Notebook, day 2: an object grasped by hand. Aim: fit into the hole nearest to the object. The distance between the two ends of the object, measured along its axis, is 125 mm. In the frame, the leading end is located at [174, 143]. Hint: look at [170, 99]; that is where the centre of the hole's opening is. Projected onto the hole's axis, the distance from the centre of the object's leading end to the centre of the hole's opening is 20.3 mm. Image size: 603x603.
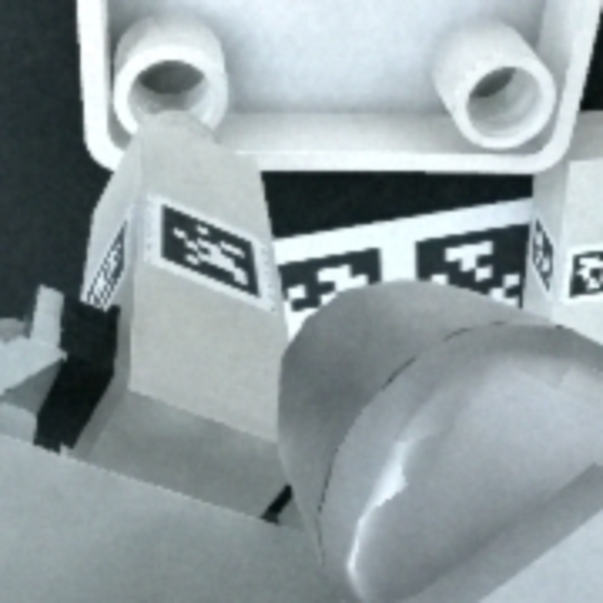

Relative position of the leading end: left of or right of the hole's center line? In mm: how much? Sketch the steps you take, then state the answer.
Leading end at [174, 143], hole at [170, 99]
Gap along the axis ≈ 20.3 mm
Pushed straight in, it lands at [172, 108]
Its miss has a component of 1.2 px right
Scale that way ≈ 3.53 px/mm
Offset = 1.2 / 3.53 = 0.3 mm
So: 0.3 mm right
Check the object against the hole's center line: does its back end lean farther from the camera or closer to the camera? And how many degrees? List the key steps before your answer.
Leading end at [174, 143]
50 mm back along its center line: [175, 238]
If it were straight, that would be at [181, 255]
The difference has a component of 17.2 px closer to the camera
At about 3.65 px/mm, that's 17.2 / 3.65 = 4.7 mm
Its back end leans asin(4.7 / 50) = 5° that way, so its leading end points farther from the camera
So: 5 deg closer
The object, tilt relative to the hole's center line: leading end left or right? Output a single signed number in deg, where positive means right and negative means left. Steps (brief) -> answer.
Leading end at [174, 143]
50 mm back along its center line: [175, 238]
If it were straight, that would be at [181, 255]
The difference has a component of 4.9 px left
At about 4.54 px/mm, that's 4.9 / 4.54 = 1.1 mm
Its back end leans asin(1.1 / 50) = 1° that way, so its leading end points right
So: 1
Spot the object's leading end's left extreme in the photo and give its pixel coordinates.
[136, 145]
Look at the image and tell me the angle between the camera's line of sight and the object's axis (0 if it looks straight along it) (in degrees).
25
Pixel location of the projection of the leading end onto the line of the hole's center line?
[172, 134]
